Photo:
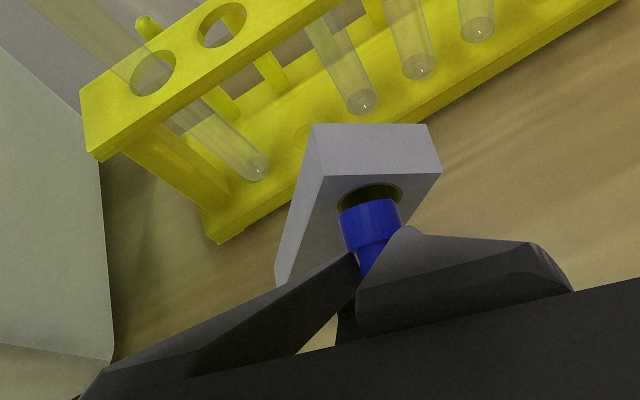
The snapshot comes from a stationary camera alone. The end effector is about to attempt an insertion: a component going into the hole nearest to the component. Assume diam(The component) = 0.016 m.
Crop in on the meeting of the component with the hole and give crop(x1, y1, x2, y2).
crop(310, 110, 450, 250)
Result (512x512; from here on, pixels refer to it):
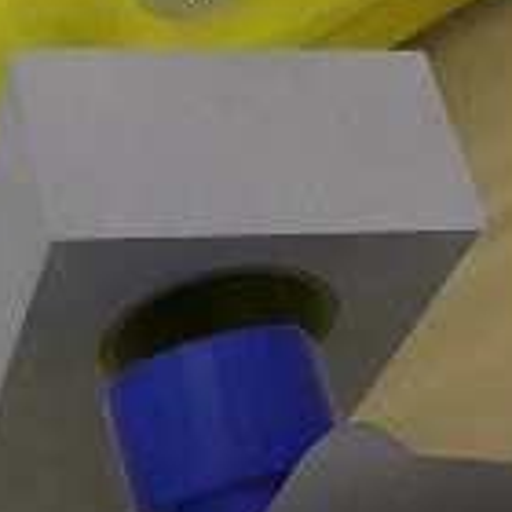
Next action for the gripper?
Tilt the component's back end 3° left and 16° toward the camera, pivoting on its leading end. Shift the component 1.6 mm right and 5.5 mm away from the camera. Then slide it straight in.
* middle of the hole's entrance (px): [219, 333]
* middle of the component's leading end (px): [204, 361]
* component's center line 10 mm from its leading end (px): [244, 491]
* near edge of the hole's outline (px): [205, 278]
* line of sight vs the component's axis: 78°
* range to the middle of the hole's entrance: 13.5 cm
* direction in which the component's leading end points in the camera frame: [-0.26, -0.93, 0.25]
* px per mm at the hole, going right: 12.9
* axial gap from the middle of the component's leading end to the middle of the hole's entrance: 5.1 mm
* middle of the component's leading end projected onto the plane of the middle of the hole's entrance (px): [190, 304]
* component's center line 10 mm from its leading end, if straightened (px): [234, 482]
